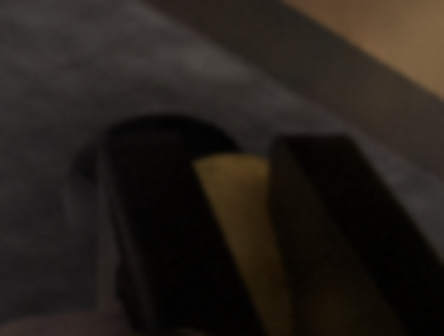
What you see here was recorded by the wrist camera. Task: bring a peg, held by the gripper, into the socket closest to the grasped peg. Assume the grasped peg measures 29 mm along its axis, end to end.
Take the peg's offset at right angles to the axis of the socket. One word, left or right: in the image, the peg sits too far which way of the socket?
right
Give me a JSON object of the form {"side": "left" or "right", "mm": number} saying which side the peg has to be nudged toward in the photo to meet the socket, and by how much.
{"side": "left", "mm": 5.5}
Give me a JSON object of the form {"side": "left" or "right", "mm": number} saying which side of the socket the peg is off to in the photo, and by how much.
{"side": "right", "mm": 5.5}
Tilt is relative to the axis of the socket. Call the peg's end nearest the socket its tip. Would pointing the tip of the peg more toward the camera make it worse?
Yes
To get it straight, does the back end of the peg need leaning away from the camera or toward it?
Toward the camera
